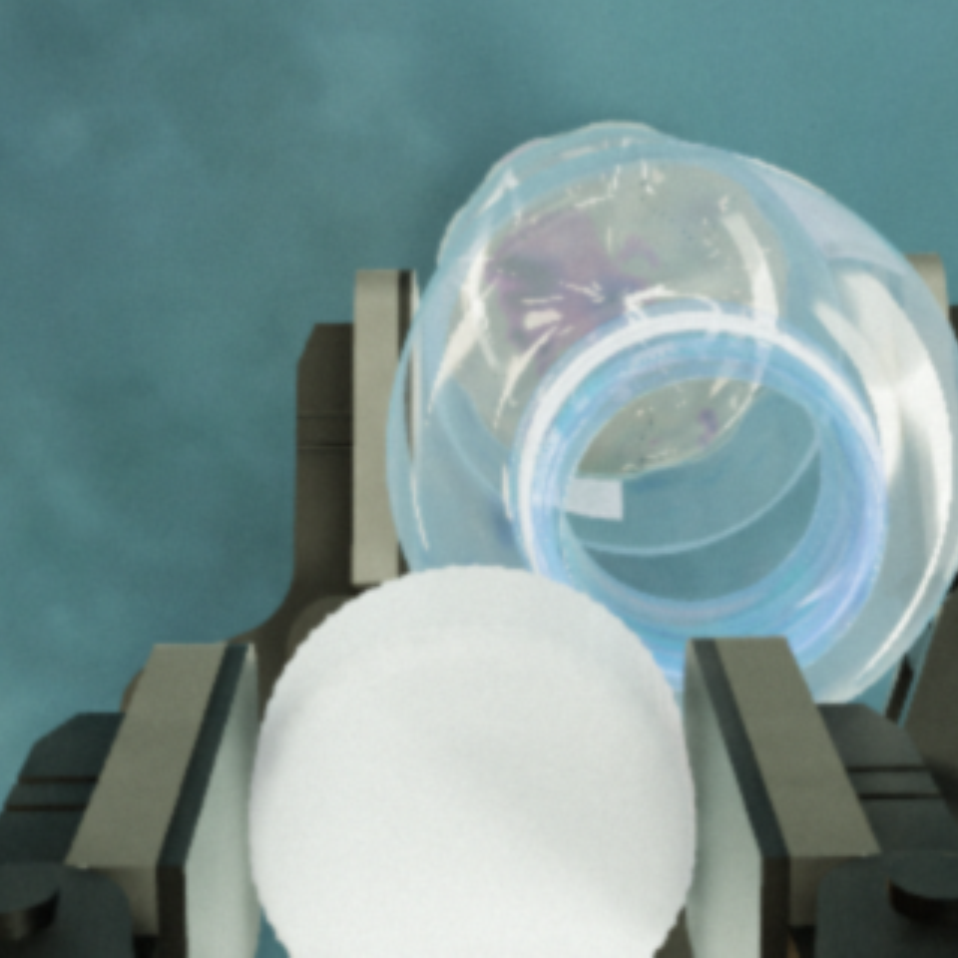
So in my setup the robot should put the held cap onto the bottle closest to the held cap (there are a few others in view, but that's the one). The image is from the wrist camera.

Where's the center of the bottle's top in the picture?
[714, 526]

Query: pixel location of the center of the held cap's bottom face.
[472, 766]

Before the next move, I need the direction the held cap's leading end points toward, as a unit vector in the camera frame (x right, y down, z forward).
[0.00, -0.21, 0.98]

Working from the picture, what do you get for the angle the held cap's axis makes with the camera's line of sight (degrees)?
26

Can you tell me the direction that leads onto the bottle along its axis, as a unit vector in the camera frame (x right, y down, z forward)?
[0.01, -0.08, 1.00]

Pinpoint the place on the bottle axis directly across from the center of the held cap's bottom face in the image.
[734, 572]

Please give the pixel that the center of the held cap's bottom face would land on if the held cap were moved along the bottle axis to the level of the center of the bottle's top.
[475, 703]

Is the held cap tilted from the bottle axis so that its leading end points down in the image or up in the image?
up

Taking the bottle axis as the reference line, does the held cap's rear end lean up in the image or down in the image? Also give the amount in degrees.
8° down

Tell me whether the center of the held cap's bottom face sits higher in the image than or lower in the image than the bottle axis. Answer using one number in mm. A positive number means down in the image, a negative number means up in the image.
+15

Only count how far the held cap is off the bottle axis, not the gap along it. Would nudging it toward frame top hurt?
No

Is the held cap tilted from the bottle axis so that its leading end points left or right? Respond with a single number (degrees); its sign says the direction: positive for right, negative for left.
-1

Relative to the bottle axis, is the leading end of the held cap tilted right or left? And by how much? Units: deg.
1° left
